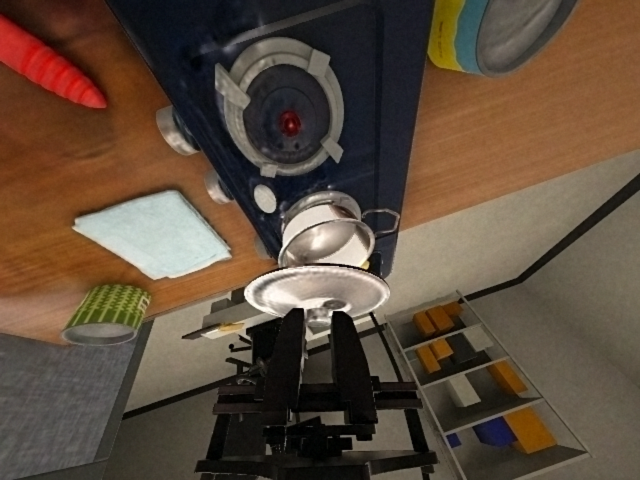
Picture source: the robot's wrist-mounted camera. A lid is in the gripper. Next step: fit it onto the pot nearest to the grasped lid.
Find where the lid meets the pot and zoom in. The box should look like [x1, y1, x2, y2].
[120, 120, 450, 450]
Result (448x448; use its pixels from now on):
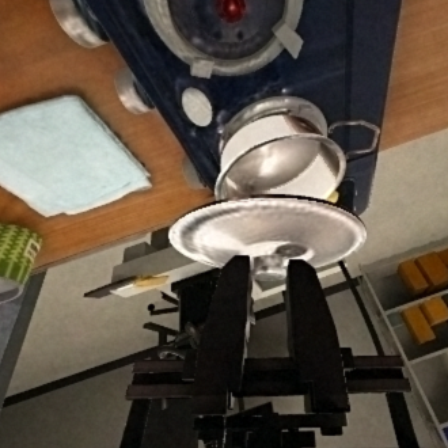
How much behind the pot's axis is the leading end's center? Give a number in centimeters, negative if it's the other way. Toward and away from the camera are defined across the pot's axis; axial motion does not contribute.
-2.2
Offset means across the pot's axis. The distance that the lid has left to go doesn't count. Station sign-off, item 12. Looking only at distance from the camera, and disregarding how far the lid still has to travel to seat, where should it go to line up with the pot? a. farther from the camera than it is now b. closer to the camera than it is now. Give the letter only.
a
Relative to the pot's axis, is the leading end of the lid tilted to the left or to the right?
Right
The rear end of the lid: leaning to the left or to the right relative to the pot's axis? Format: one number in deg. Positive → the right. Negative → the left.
-14
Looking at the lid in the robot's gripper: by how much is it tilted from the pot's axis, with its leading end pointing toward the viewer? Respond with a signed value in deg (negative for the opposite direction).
+3
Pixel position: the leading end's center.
(269, 242)
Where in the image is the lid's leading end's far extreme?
(282, 269)
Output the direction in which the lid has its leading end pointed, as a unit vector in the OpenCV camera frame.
[-0.01, -0.79, 0.61]
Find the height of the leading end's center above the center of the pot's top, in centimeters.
4.6 cm
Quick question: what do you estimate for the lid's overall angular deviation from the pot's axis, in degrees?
15°
